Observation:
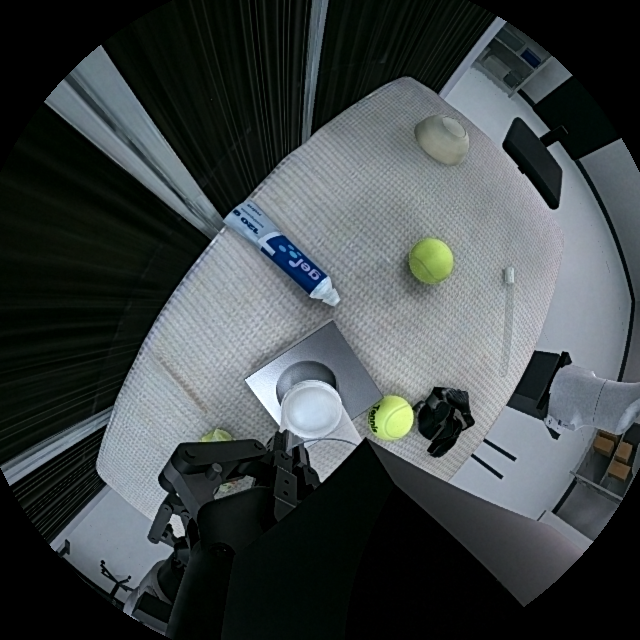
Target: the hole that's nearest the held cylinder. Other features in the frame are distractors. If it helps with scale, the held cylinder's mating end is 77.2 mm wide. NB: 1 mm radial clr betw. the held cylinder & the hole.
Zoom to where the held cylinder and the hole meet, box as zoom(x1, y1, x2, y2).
zoom(230, 350, 420, 540)
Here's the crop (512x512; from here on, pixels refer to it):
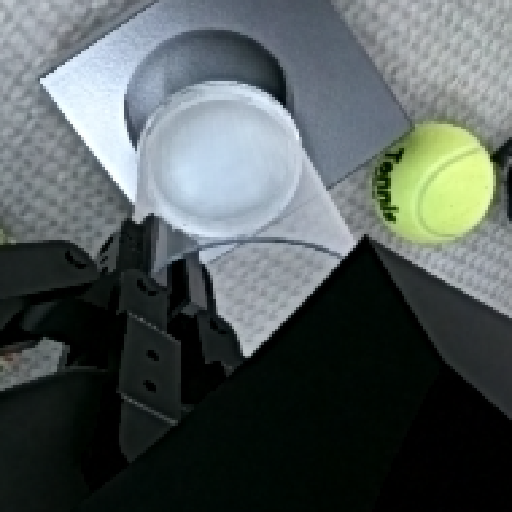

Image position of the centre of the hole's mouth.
(209, 112)

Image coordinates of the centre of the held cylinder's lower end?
(219, 157)

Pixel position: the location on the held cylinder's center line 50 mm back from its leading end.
(228, 205)

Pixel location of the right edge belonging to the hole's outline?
(293, 97)

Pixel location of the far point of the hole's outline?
(223, 188)

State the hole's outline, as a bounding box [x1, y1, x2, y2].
[124, 28, 294, 188]

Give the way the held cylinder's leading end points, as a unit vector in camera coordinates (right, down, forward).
[-0.10, -0.04, 0.99]

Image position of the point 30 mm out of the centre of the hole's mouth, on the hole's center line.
(213, 133)

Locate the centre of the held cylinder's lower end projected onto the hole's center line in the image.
(209, 112)

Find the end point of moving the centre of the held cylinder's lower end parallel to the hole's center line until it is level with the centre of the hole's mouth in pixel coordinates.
(219, 157)

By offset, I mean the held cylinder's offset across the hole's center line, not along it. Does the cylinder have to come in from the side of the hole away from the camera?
Yes

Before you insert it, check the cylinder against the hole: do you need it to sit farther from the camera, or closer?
Closer

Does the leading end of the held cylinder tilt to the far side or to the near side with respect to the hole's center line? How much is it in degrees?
near side, 1°
